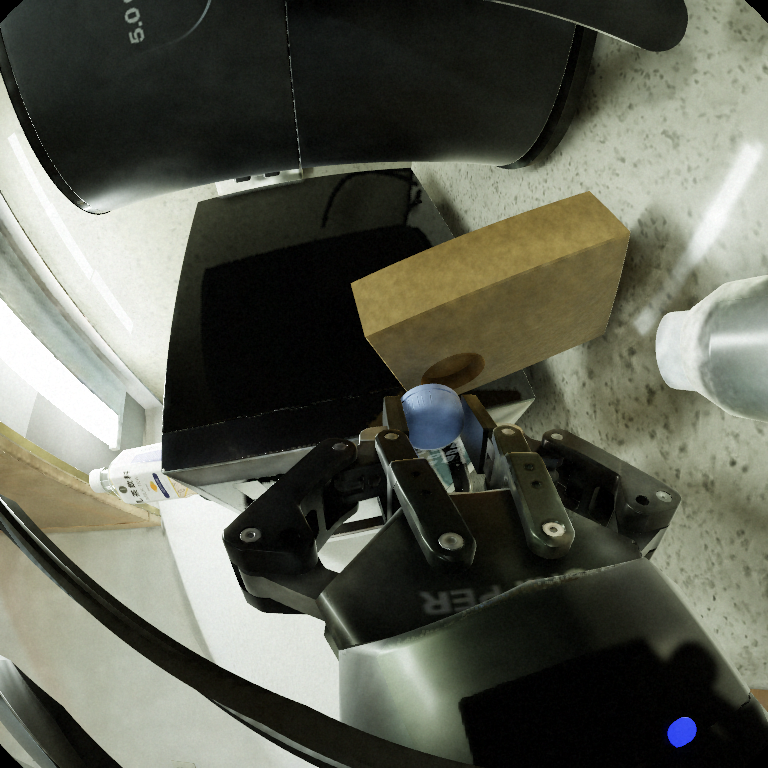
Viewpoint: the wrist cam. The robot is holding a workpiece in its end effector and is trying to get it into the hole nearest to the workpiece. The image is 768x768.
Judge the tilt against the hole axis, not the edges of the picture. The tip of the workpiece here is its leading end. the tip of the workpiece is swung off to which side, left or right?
right
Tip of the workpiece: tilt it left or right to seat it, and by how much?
Left by 3°
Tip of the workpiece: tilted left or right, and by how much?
Right by 3°
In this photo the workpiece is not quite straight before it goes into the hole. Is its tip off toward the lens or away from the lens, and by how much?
Away from the lens, 23°
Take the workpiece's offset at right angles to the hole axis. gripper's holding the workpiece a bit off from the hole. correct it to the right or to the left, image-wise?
to the right
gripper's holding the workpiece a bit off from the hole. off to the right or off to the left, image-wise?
to the left
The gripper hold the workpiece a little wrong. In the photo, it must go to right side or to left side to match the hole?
Right side
